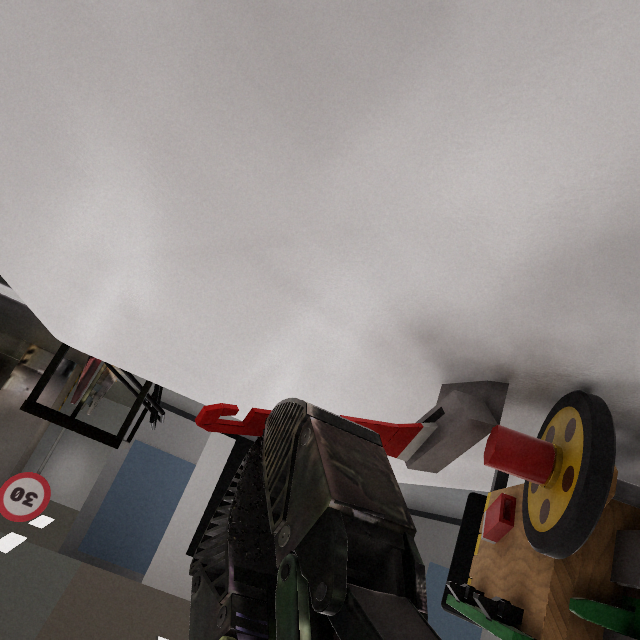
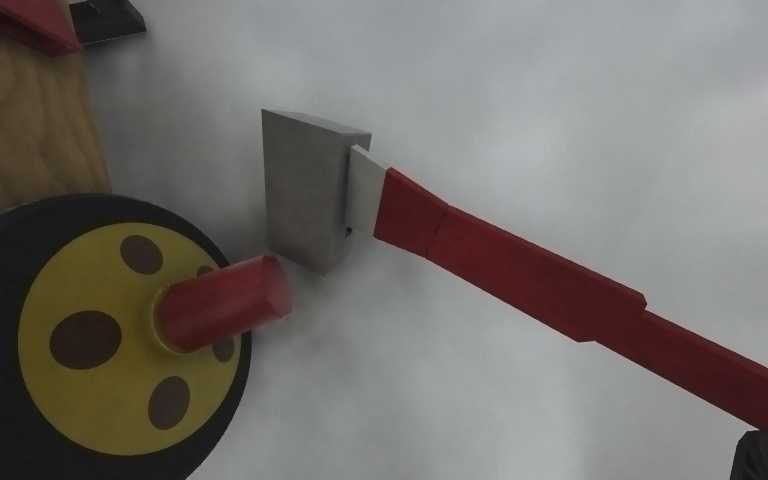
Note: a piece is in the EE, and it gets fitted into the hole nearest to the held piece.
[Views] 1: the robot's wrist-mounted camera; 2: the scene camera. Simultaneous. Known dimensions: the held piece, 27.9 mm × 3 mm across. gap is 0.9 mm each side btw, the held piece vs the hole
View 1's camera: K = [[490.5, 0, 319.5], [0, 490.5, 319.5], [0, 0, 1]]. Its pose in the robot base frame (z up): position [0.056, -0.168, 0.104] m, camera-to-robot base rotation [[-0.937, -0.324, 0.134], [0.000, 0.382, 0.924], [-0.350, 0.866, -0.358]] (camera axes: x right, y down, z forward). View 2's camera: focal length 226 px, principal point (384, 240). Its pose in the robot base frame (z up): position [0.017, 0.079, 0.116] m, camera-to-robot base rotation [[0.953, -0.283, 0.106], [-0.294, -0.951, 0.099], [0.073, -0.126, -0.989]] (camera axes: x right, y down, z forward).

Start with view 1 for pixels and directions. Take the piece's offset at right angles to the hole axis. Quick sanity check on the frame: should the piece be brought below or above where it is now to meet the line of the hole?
Above
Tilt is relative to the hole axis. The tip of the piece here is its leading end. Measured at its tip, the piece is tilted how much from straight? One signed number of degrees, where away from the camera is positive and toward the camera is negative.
+8°
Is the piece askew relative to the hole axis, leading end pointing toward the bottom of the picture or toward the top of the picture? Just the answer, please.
Up
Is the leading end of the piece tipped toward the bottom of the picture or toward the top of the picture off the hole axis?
Up
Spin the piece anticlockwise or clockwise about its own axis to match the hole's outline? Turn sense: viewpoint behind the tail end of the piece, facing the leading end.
Clockwise
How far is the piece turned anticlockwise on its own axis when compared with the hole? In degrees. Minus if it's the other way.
11
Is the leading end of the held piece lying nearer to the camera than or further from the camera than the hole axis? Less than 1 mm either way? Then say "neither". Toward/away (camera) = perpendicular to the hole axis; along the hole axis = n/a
neither
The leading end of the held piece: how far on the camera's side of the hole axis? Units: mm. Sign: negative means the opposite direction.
0.4
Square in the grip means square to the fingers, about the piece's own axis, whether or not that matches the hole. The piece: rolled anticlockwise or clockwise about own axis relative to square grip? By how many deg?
1° clockwise
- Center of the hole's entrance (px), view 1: (424, 425)
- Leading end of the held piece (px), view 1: (420, 442)
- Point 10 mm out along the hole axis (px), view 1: (412, 422)
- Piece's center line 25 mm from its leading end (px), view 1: (393, 439)
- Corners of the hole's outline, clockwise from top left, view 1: (405, 436), (441, 406), (445, 413), (408, 444)
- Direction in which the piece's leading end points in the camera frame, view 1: [0.69, 0.24, 0.68]
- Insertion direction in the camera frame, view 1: [0.77, 0.28, 0.57]
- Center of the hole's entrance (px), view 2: (354, 200)
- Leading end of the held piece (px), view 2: (349, 189)
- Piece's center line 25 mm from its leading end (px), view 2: (419, 225)
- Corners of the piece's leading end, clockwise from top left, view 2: (350, 145), (356, 143), (348, 222), (343, 225)
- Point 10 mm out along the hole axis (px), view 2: (379, 210)
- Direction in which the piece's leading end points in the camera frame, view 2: [-0.84, -0.47, 0.28]
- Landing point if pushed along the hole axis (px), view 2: (346, 188)
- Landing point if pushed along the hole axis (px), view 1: (421, 442)
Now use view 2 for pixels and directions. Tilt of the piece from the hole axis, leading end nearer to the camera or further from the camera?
Further
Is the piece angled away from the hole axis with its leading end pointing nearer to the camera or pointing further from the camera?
Further
